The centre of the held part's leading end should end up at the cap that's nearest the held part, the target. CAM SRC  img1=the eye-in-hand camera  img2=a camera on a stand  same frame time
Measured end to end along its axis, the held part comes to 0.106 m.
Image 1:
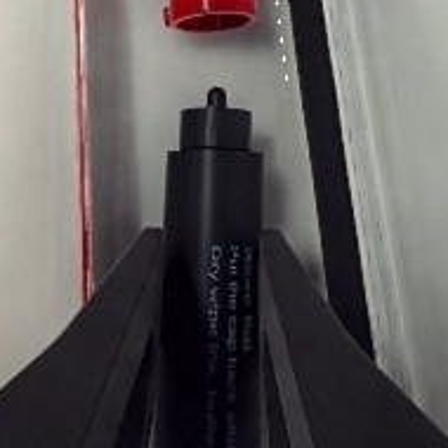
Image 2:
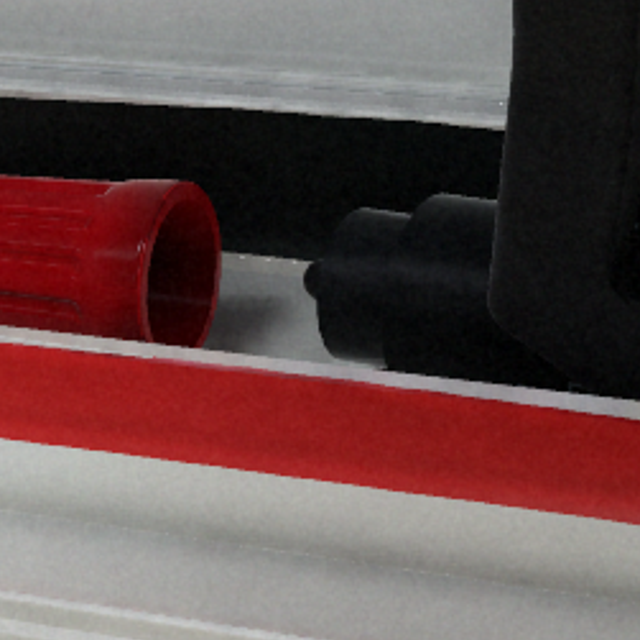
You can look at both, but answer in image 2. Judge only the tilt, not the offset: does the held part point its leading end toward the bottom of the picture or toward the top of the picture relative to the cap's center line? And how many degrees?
3° up

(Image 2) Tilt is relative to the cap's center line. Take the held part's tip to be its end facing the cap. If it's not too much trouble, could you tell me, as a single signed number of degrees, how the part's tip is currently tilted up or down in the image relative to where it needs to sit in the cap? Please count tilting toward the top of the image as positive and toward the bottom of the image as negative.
+3°

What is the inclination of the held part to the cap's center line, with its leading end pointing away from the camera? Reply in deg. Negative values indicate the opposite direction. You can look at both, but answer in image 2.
6

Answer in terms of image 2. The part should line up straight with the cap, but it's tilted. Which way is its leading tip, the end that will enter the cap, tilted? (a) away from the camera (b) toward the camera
a

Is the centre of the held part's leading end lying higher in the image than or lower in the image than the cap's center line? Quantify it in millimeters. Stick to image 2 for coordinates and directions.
1 mm higher

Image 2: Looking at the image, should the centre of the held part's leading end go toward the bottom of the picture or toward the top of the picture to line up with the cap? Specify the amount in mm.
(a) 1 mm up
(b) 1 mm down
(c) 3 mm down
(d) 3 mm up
b

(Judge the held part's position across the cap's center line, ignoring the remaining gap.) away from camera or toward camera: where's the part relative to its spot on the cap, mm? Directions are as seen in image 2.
toward camera, 2 mm

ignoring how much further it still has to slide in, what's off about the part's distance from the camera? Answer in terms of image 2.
it's too close

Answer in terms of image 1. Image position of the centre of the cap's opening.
(213, 22)

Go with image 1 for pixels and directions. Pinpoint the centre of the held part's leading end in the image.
(217, 85)

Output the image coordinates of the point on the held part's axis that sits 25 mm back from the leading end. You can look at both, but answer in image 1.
(213, 225)

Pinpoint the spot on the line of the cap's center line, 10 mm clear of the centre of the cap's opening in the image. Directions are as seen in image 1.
(217, 72)

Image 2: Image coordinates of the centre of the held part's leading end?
(305, 277)

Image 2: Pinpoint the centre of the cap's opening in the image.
(182, 279)

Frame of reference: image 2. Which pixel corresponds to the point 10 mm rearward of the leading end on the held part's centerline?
(404, 293)

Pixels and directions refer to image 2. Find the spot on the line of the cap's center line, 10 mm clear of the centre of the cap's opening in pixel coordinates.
(281, 290)

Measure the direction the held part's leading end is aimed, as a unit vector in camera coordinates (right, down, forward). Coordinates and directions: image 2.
[-0.85, -0.16, 0.50]

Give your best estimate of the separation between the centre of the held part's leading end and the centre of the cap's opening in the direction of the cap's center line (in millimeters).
13

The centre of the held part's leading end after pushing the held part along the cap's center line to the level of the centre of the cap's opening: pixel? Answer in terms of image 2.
(175, 263)

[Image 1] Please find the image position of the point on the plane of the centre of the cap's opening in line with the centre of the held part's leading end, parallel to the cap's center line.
(211, 20)
